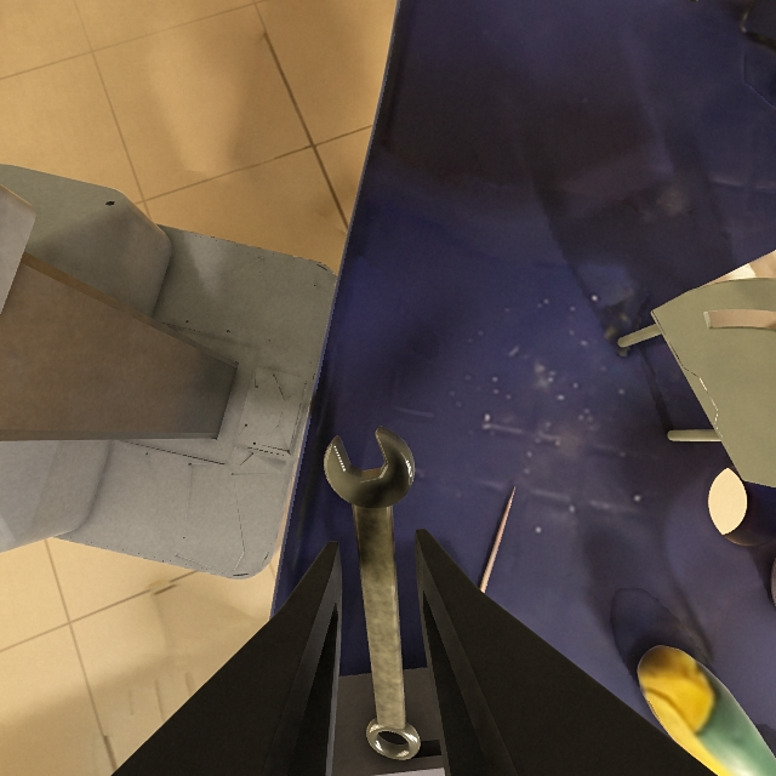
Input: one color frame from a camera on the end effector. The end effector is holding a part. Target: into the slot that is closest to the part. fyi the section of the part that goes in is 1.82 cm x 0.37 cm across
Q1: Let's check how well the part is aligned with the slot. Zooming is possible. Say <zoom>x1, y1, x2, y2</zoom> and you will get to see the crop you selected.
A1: <zoom>280, 546, 510, 776</zoom>
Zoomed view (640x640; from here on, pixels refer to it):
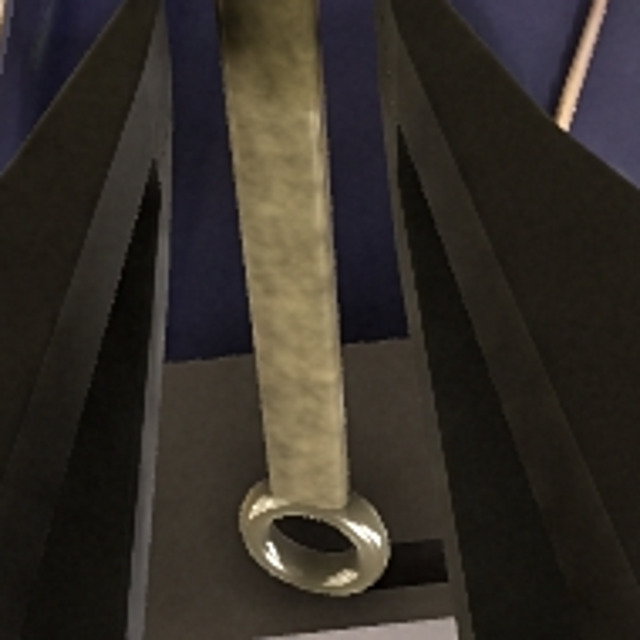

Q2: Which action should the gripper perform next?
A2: Twist the part 14 deg anticlockwise, as seen from its tail end. Move the part 9.0 mm to the right and 1.8 mm further from the camera. Then push it straight in.

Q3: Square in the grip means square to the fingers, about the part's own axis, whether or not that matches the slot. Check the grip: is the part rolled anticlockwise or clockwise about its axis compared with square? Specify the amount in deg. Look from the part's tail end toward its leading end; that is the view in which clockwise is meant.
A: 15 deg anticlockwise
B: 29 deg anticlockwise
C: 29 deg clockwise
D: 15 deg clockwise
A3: D

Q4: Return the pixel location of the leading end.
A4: (318, 581)

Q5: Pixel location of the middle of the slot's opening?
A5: (389, 566)

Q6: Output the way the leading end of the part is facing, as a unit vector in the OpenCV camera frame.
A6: [0.06, 0.94, 0.34]

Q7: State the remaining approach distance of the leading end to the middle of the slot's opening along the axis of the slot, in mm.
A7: 2.3 mm

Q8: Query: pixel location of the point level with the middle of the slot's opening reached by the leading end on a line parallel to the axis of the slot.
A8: (319, 592)

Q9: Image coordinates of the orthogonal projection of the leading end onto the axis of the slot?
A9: (388, 554)
